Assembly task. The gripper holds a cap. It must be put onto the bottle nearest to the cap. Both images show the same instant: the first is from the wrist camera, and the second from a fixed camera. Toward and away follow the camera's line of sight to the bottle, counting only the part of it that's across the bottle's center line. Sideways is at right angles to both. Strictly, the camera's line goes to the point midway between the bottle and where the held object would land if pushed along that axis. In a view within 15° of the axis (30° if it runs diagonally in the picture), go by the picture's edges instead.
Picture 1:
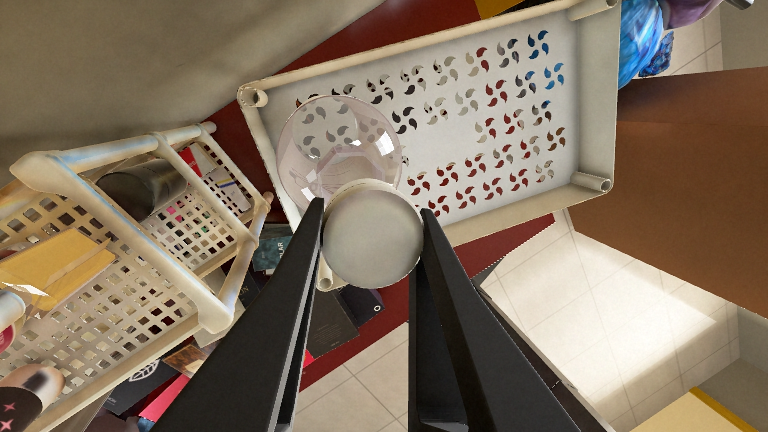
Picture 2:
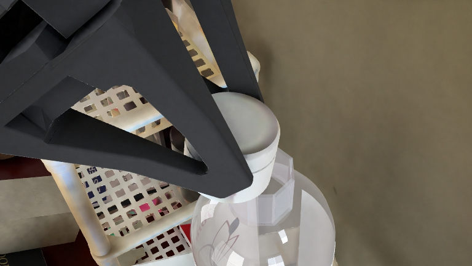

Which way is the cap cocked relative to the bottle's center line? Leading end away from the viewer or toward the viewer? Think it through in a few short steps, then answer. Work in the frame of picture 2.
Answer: If it were straight, the cap would be seen about 36° from end-on
It's seen about 42° from end-on
Its rear end leans 42 - 36 = 6° away from the viewer, so its leading end points toward the viewer
So: Toward
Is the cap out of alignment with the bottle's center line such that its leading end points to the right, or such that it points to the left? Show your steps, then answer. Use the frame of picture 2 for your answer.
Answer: Leading end at (227, 167)
20 mm back along its center line: (235, 129)
If it were straight, that would be at (225, 132)
The difference has a component of 9.7 px to the right
At about 2.98 px/mm, that's 9.7 / 2.98 = 3.3 mm
Its rear end leans asin(3.3 / 20) = 9° that way, so its leading end points to the left
So: Left
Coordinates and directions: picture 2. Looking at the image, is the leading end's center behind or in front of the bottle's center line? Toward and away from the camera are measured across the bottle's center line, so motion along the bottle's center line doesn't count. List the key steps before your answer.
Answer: Picture 2: leading end at (227, 167), bottle at (260, 169)
Picture 1: leading end at (367, 222), bottle at (352, 186)
Let g be the gap along the axis, d the offset away from picture 2's camera, and s the offset to the right in picture 2
s ≈ -12.2 mm
In picture 2 it looks 0.3 mm out along the axis: 0.58 g + 0.81 d + 0.04 s = 0.3
In picture 1 it looks -1.6 mm across the axis (right is positive): -0.91 d + 0.42 s = -1.6
Solving: g = 6.8 mm, d = -3.9 mm
So: In front
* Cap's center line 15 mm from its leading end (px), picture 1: (370, 231)
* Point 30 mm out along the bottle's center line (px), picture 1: (366, 211)
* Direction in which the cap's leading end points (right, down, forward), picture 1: [-0.13, -0.18, 0.98]
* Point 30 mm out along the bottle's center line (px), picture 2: (261, 117)
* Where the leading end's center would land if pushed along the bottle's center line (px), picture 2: (227, 178)
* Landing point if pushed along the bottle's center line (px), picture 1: (364, 216)
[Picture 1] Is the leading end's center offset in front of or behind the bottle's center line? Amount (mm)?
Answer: Behind, 12.7 mm
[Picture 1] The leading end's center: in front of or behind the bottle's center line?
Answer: Behind
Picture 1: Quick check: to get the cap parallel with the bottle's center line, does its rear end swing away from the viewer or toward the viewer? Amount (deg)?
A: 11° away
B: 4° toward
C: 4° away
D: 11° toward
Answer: A
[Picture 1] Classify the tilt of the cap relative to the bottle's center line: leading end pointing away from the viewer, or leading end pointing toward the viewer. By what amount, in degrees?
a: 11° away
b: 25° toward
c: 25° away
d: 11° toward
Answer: a
